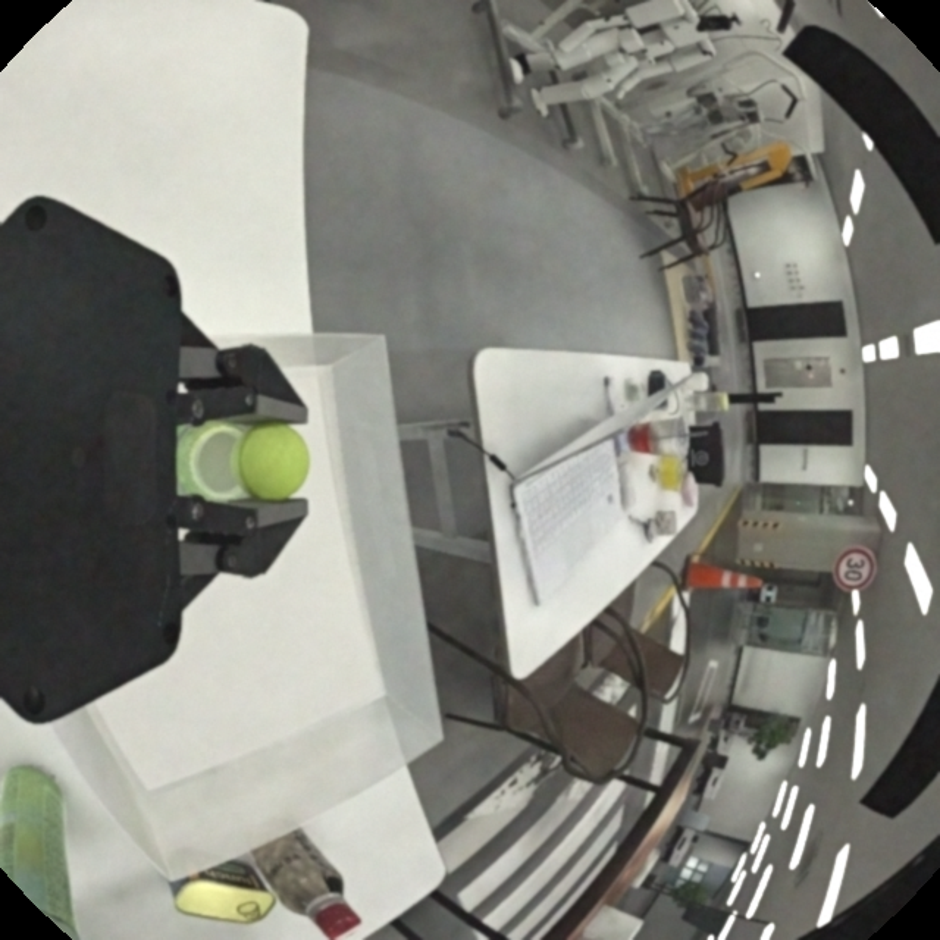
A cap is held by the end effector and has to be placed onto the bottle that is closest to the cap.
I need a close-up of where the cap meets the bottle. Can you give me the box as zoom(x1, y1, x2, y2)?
zoom(110, 360, 330, 580)
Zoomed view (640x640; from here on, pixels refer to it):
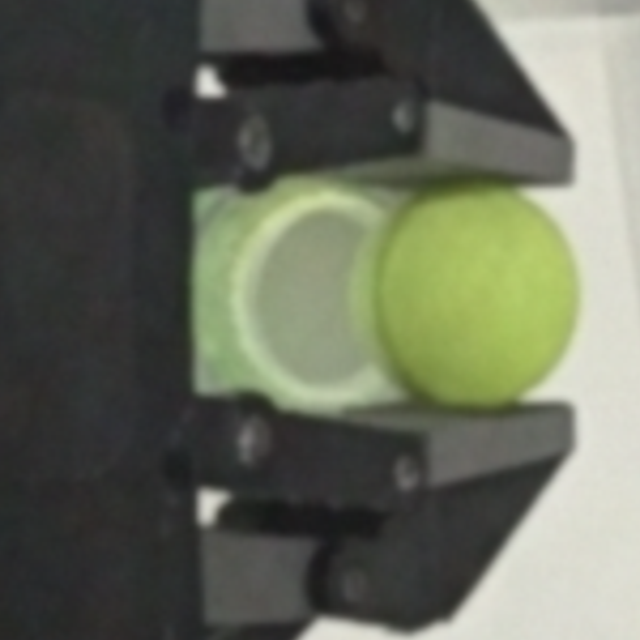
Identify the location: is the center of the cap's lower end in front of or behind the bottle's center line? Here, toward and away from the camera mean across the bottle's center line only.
behind
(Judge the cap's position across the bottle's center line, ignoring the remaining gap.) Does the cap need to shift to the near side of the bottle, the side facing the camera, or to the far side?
near
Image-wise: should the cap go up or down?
Down
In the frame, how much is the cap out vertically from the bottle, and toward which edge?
1 mm, toward the top edge
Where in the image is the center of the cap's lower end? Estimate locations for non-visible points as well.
(453, 296)
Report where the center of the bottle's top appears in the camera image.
(345, 299)
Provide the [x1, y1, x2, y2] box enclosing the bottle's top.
[255, 205, 433, 393]
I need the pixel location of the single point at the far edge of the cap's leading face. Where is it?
(552, 299)
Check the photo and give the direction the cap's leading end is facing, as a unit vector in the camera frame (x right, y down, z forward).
[-0.71, -0.01, 0.70]
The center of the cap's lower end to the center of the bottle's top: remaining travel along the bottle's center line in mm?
Unclear from nearly end-on: roughly 0 to 10 mm. A look from the side would help.
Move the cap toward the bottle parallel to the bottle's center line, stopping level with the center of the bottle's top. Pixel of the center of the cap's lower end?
(443, 295)
